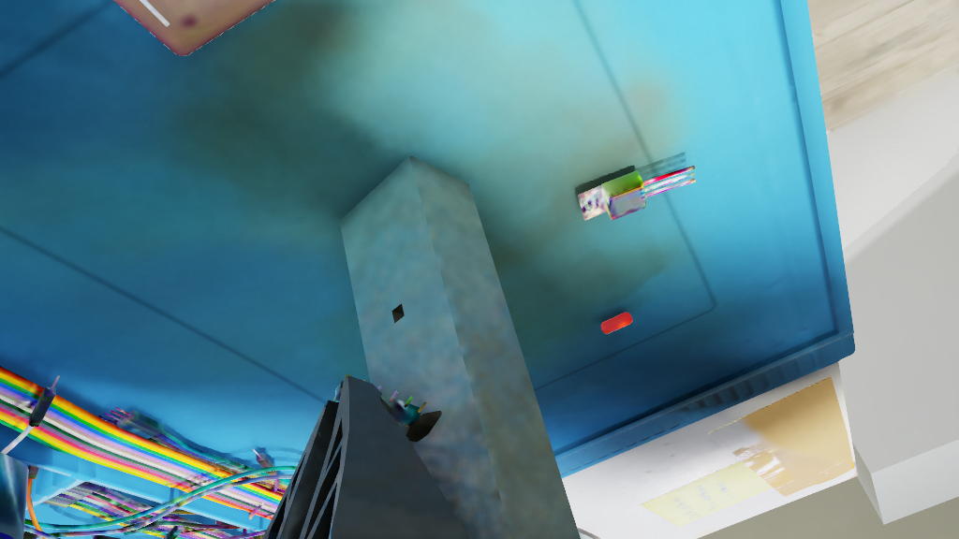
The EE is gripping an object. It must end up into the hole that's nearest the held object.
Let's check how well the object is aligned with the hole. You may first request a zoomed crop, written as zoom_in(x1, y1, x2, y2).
zoom_in(280, 320, 470, 510)
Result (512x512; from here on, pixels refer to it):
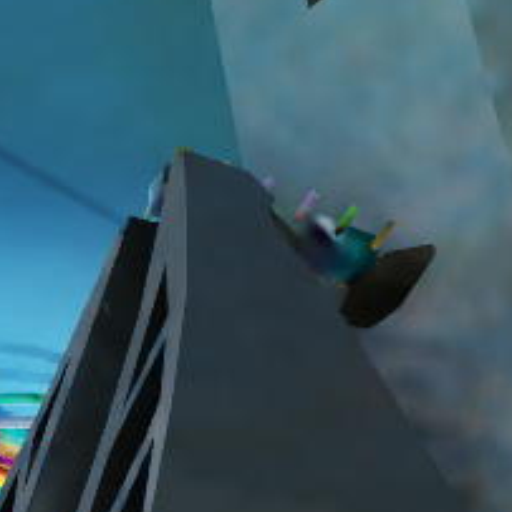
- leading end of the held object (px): (378, 260)
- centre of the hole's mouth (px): (385, 285)
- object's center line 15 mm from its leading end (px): (184, 189)
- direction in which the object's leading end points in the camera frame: [0.80, 0.39, 0.46]
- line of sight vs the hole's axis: 47.8 deg
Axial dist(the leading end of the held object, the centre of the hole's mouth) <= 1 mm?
yes
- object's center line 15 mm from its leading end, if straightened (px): (204, 226)
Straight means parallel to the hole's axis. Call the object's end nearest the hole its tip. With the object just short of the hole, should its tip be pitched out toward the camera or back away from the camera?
Back away from the camera
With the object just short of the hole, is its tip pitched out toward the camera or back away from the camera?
Out toward the camera
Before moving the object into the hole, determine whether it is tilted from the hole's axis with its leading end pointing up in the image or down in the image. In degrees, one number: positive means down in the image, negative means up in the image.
7.9
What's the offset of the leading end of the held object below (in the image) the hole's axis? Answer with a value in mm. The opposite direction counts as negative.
-1.5
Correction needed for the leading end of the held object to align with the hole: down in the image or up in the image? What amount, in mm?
down, 1.5 mm
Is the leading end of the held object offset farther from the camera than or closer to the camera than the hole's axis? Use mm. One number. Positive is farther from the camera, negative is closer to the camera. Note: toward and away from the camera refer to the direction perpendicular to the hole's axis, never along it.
0.6
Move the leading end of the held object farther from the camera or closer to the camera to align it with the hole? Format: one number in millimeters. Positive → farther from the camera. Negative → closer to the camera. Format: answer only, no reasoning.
-0.6
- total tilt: 16.3 deg
